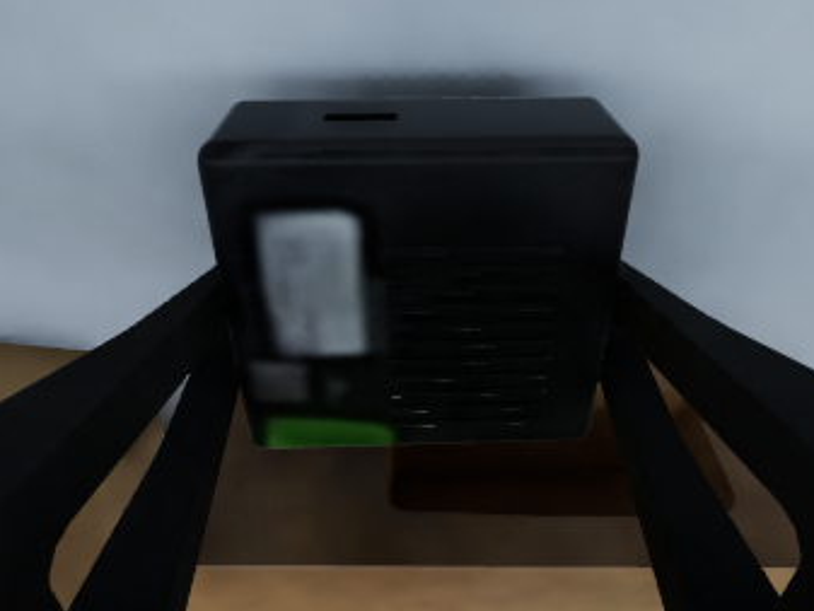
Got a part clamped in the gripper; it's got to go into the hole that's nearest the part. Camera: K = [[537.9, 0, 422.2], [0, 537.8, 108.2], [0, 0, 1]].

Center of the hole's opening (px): (551, 446)
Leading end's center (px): (420, 403)
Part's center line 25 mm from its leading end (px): (419, 318)
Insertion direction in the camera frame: [-0.02, 0.88, 0.48]
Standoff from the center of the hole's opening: 13.5 mm
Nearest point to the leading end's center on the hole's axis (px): (559, 411)
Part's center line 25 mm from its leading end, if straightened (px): (422, 326)
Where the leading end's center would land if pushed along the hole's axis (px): (418, 438)
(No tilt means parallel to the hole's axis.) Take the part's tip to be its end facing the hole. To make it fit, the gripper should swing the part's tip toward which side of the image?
Left
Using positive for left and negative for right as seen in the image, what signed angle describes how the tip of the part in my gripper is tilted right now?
-2.4°
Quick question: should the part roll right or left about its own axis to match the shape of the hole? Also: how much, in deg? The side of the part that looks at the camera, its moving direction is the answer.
1.2 degrees left
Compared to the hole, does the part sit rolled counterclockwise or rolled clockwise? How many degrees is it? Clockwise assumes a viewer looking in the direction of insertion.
1.2 degrees counterclockwise
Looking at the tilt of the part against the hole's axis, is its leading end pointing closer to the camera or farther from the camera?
Closer
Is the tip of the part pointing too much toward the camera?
Yes
